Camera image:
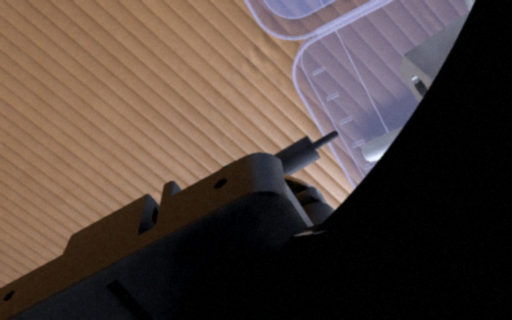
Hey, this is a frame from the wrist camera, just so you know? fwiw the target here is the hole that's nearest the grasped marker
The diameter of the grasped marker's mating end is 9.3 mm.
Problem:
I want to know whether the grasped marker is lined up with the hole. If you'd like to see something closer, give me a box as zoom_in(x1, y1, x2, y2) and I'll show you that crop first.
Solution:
zoom_in(250, 20, 480, 250)
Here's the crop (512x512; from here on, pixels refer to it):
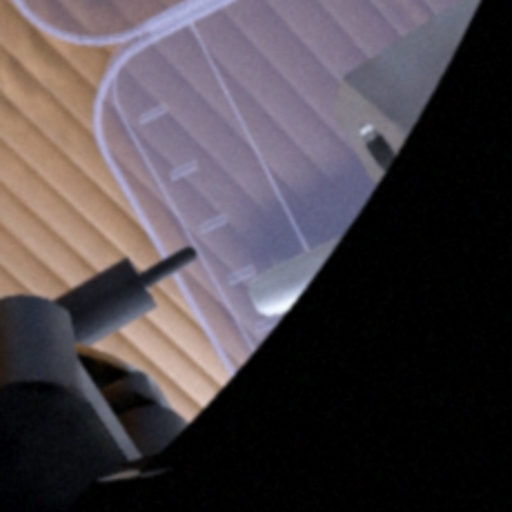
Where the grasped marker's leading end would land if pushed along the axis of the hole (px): (370, 136)
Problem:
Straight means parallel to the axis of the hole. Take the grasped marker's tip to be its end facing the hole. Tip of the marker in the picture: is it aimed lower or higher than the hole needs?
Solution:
lower
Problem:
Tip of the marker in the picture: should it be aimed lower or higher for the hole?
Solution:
higher
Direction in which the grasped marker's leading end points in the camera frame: [0.85, -0.51, -0.12]
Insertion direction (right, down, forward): [0.84, -0.55, -0.02]
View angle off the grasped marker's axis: 88 degrees
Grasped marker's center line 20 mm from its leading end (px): (84, 316)
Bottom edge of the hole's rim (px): (401, 180)
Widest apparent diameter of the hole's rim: 68 px
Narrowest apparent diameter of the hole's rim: 20 px
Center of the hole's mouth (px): (381, 152)
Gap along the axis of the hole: 31.8 mm
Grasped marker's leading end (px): (196, 250)
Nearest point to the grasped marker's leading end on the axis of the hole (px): (207, 266)
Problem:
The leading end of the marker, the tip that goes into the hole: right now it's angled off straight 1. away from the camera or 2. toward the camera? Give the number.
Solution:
2
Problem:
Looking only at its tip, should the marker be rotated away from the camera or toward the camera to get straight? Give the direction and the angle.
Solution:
Away from the camera, 5°
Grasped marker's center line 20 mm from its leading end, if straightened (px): (87, 321)
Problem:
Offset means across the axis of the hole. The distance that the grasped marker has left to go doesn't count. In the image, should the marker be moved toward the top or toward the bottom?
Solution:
Bottom
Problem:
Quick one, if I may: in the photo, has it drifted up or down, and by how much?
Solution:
Up, 3.0 mm
